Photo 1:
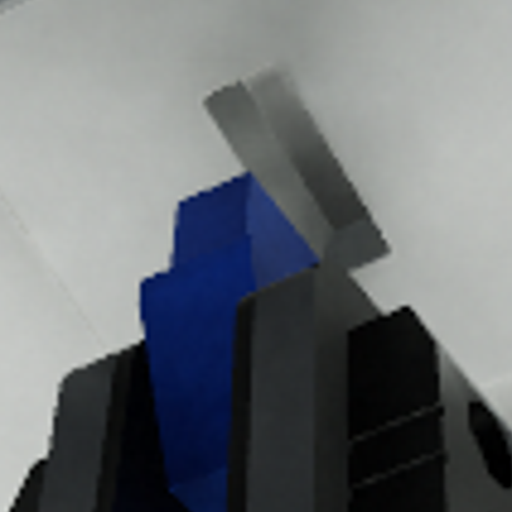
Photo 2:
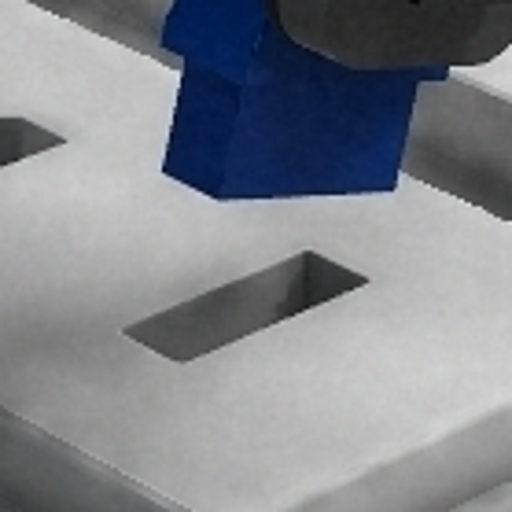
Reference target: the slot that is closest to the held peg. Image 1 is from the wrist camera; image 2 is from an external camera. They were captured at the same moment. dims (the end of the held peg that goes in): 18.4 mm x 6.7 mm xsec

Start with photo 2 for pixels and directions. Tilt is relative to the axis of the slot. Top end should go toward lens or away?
toward
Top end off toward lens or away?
away
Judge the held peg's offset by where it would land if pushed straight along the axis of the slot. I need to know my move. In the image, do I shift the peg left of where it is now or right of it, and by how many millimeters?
Left of it, 3 mm
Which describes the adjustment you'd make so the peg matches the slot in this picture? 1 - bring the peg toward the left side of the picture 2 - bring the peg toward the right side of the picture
1
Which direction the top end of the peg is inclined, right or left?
It is inclined to the right.
